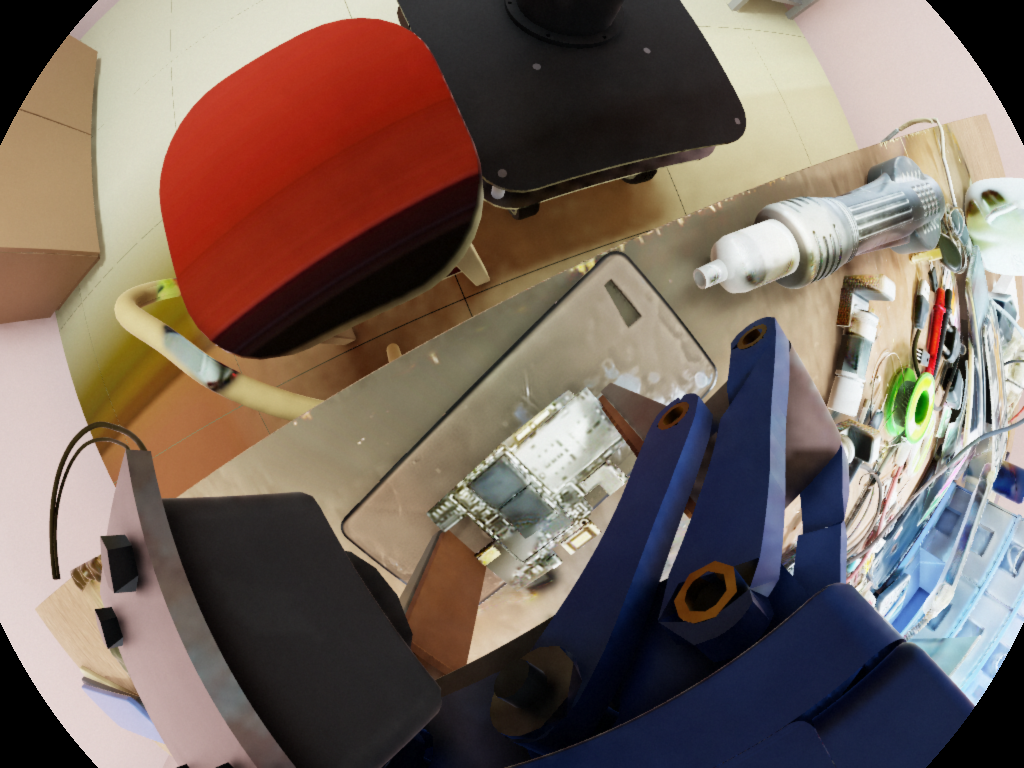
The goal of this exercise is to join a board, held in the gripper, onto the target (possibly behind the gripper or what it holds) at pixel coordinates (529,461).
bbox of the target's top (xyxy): [331, 241, 724, 621]
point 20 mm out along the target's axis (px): [538, 484]
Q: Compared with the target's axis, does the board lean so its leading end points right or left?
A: right
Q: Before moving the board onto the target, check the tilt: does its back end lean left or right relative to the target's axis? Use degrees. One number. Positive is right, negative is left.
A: -6
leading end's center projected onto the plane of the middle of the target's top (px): [533, 470]
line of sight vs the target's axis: 24°
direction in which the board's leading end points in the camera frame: [0.01, -0.22, 0.98]
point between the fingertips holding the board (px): [537, 480]
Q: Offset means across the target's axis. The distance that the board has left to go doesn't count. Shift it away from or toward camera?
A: Toward
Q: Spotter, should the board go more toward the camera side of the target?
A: Yes
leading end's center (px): [544, 499]
